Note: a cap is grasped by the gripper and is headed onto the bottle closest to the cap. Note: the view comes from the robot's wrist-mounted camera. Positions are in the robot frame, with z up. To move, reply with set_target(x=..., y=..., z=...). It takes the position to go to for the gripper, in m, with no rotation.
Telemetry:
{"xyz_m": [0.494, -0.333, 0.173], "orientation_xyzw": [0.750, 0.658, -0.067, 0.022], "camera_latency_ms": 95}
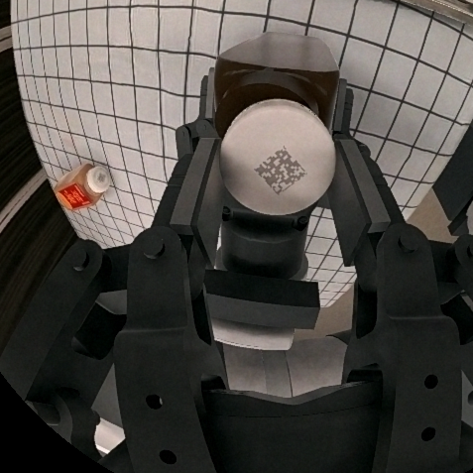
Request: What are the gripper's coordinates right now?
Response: [0.494, -0.333, 0.173]
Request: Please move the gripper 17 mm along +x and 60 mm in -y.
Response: set_target(x=0.511, y=-0.393, z=0.173)
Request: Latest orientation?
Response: [0.750, 0.658, -0.067, 0.022]
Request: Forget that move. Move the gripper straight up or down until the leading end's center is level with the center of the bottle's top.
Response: set_target(x=0.494, y=-0.333, z=0.166)
